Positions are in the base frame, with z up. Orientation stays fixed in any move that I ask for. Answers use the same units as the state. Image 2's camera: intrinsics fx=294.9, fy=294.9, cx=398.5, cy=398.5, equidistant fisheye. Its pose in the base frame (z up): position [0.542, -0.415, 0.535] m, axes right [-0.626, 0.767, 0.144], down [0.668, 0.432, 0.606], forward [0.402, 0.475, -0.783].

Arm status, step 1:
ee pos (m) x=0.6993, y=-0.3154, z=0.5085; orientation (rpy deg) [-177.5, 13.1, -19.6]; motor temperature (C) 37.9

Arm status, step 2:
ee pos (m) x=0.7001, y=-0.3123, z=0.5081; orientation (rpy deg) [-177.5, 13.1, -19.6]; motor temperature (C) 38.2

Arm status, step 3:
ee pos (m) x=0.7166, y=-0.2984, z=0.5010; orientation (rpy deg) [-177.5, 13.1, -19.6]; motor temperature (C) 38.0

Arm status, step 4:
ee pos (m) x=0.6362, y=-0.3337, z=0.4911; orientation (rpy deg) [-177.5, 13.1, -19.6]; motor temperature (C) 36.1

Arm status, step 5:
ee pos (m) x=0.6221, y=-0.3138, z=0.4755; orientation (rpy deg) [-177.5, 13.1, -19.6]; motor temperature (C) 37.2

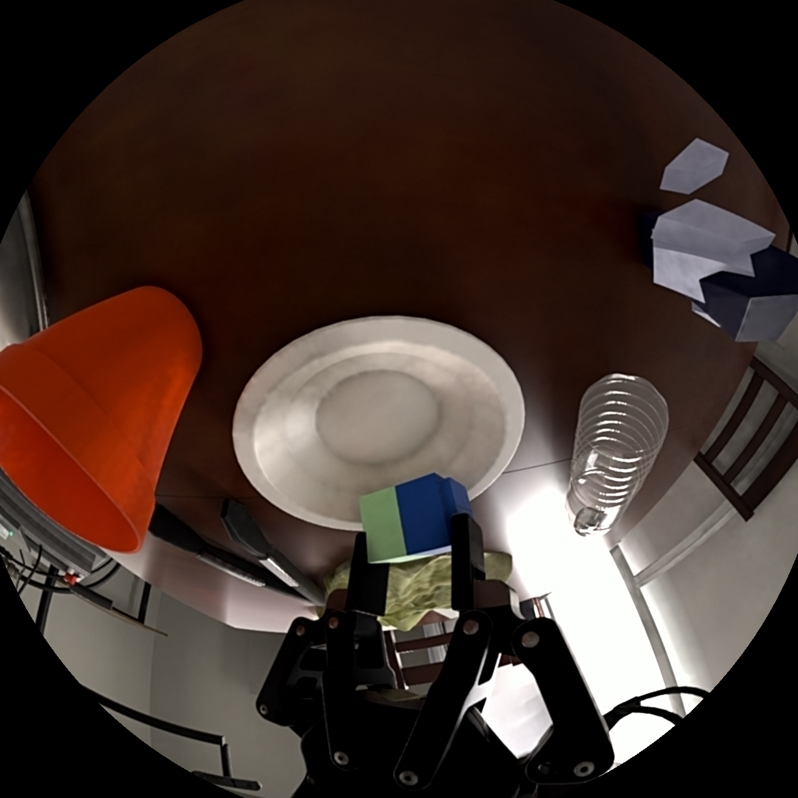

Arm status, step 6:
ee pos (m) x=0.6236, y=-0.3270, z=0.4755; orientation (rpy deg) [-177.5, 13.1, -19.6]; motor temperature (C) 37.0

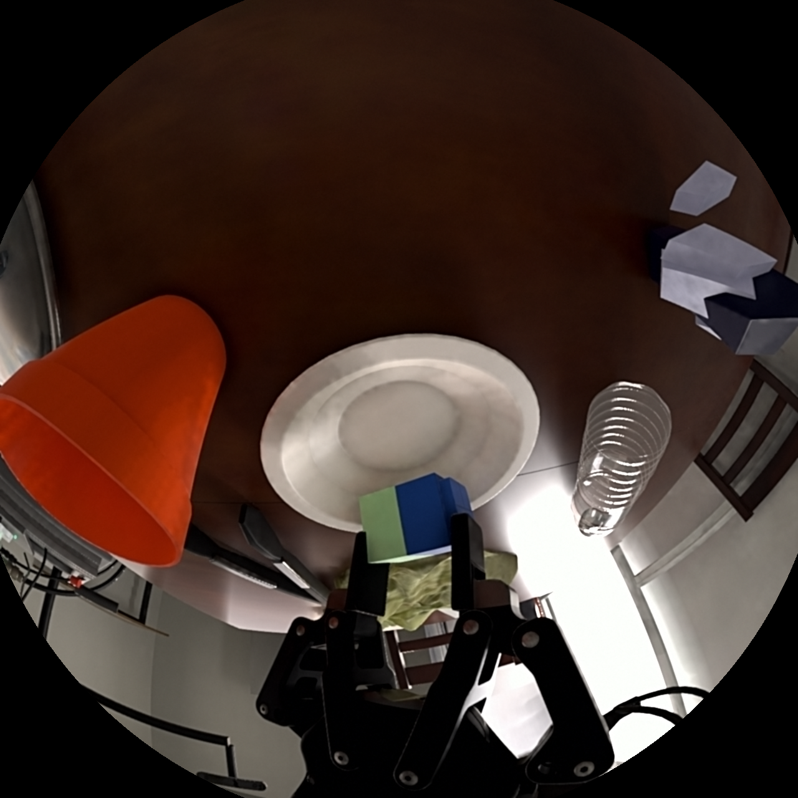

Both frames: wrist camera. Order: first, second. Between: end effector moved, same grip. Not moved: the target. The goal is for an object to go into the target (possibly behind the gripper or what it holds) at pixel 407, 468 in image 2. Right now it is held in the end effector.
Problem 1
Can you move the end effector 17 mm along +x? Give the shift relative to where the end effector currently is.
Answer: x=0.0170, y=0.0000, z=0.0000
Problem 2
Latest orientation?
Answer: [-177.5, 13.1, -19.6]
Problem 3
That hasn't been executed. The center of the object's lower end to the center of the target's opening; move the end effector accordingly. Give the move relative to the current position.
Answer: x=-0.0055, y=-0.0044, z=-0.0089
